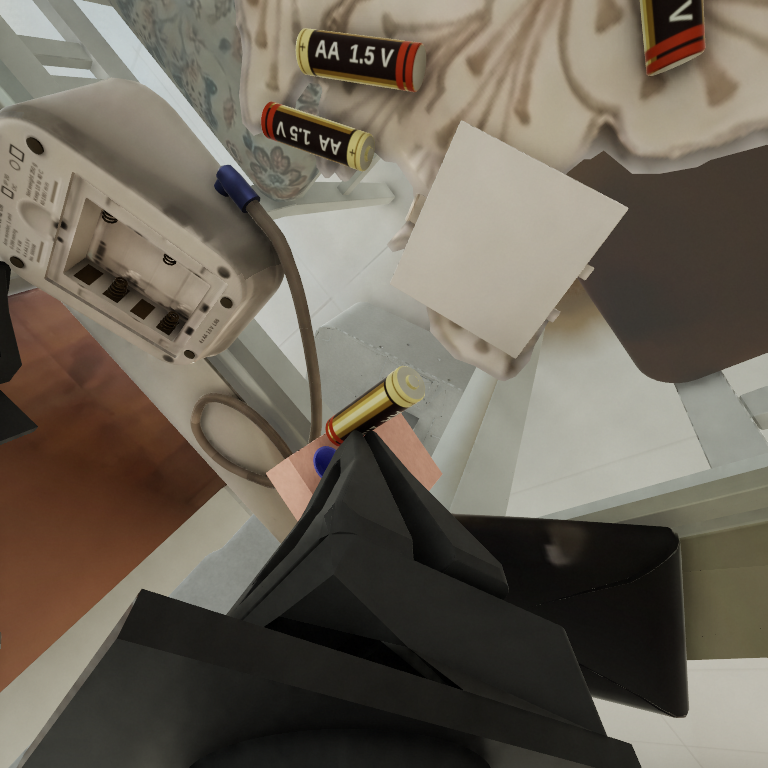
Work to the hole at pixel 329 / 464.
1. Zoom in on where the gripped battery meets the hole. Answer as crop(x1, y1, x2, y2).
crop(260, 330, 430, 500)
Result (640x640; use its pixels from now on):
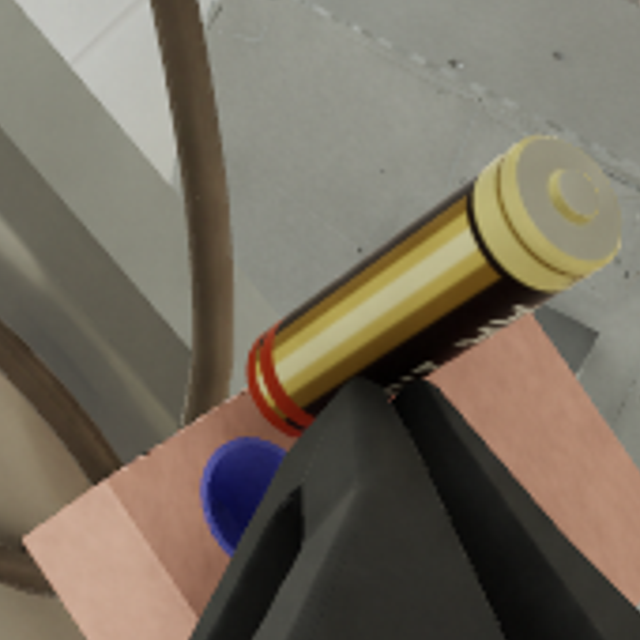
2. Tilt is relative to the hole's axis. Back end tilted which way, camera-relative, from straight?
Toward the camera.
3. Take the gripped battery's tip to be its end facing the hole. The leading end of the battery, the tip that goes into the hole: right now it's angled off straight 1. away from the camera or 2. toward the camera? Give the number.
1
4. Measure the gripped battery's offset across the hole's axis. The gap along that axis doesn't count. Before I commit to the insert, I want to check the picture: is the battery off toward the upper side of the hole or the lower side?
It's off toward the upper side in the picture.
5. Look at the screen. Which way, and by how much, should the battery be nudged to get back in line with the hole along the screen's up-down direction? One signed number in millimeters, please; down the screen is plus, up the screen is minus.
+9.6 mm
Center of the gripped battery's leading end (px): (295, 384)
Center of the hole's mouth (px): (262, 504)
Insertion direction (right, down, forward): [-0.65, 0.47, 0.59]
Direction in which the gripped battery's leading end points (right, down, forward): [-0.60, 0.44, 0.66]
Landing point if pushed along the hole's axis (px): (232, 428)
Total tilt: 5 degrees
